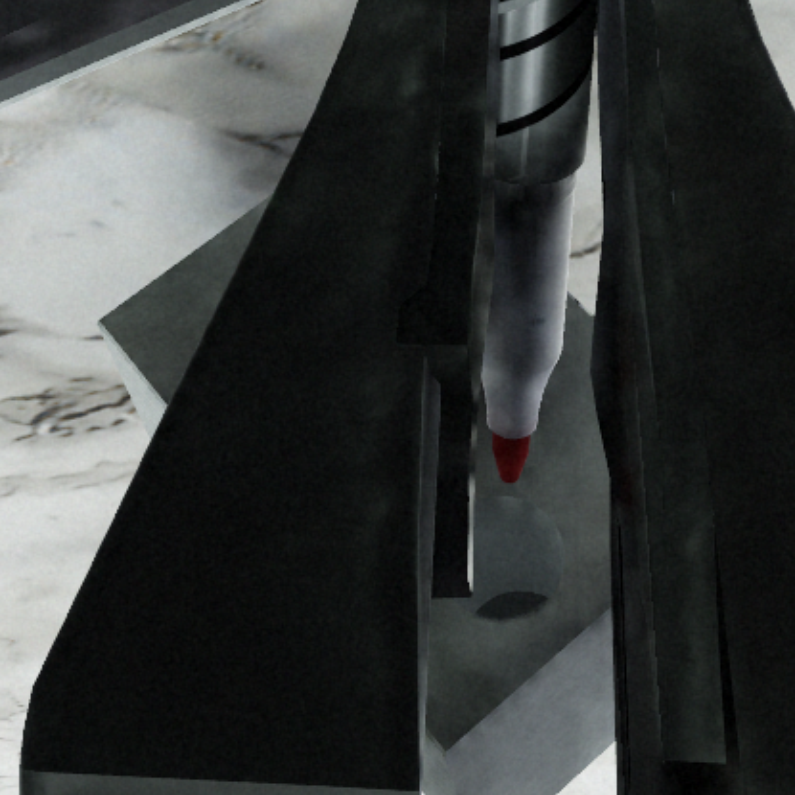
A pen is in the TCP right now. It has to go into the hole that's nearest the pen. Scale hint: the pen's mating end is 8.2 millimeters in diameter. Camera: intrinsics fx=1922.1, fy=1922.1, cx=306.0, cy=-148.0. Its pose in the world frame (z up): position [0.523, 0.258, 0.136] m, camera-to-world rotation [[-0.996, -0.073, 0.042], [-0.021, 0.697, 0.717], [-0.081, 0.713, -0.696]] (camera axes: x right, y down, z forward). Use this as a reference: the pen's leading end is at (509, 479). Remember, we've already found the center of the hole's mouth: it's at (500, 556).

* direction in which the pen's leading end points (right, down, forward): [0.01, 0.89, 0.45]
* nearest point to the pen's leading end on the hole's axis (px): (483, 481)
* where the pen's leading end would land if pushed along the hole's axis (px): (524, 554)

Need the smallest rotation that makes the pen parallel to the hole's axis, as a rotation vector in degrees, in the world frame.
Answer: [-18, -4, 7]

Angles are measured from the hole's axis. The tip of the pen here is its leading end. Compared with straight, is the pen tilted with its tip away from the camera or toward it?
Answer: It's tilted with its tip toward the camera.

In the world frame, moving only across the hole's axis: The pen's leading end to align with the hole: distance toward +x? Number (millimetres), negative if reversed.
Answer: 2

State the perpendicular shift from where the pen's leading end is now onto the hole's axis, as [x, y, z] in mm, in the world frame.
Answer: [2.3, 0.4, 0.2]
